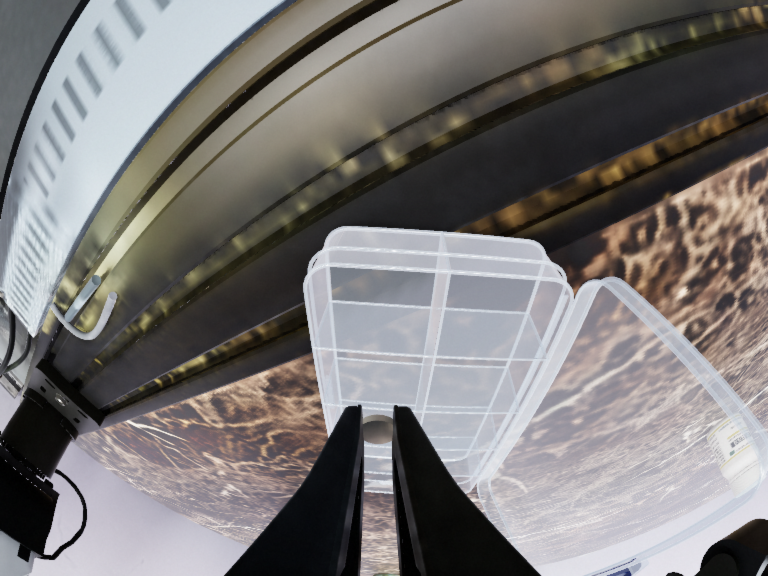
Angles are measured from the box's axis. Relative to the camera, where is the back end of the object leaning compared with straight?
Toward the camera

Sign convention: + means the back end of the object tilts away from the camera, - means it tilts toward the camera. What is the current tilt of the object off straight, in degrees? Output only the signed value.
-8

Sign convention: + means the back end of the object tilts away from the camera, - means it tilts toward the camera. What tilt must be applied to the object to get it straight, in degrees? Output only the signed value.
+8

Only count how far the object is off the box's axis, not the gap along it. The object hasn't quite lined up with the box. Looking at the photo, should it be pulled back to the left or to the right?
It should be pulled back to the left.

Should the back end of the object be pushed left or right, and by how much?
Left, 3°

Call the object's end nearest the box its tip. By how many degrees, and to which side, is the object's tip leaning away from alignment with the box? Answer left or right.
3 degrees, left

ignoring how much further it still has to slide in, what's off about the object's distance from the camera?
it's too close

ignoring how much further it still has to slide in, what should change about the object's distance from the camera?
make it farther

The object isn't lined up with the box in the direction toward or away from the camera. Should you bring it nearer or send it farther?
Farther
